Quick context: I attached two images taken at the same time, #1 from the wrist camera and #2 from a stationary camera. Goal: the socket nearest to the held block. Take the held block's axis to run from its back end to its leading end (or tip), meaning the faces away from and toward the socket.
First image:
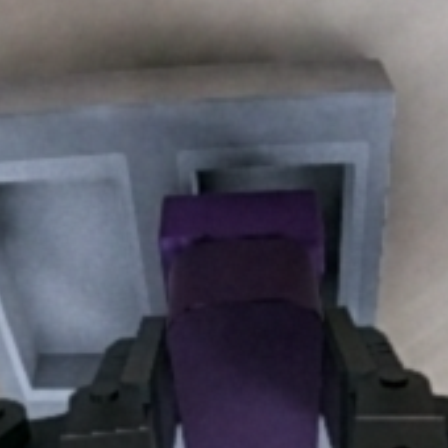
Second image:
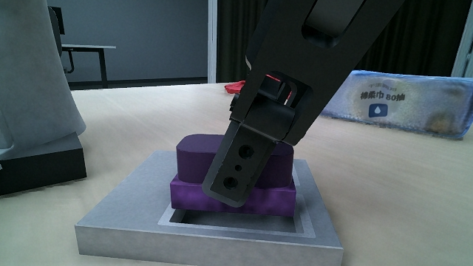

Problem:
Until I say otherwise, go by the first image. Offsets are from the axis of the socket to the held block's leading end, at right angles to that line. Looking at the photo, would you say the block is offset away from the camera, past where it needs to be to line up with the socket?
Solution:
Yes
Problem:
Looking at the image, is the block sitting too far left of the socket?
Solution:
Yes
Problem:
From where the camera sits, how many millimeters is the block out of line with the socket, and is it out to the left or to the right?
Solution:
8 mm, to the left
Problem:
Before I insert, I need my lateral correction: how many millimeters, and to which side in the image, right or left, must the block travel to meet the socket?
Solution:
8 mm, right
